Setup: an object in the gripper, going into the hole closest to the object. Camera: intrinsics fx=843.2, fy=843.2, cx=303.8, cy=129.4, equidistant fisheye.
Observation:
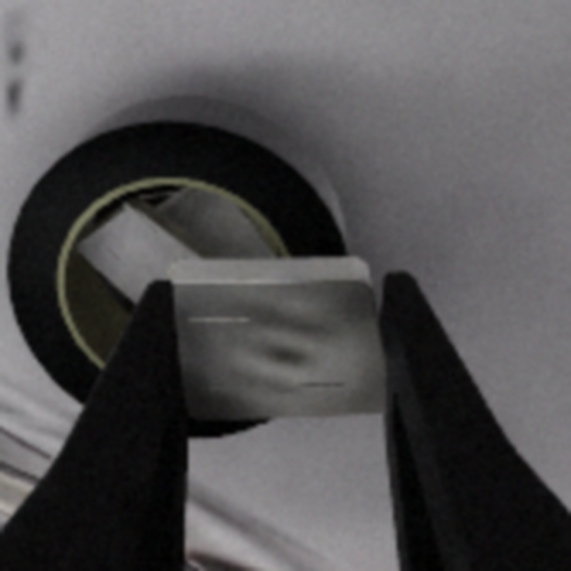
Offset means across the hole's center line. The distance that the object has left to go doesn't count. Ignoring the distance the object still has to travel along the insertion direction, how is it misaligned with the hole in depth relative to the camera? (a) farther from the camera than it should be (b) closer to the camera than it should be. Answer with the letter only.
b
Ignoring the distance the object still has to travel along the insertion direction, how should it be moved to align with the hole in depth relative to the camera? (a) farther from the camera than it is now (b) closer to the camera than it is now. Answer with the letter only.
a
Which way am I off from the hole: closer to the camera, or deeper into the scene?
Closer to the camera.
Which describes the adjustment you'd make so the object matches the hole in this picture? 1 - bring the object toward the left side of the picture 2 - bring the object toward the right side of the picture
1
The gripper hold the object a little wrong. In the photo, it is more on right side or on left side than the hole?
Right side
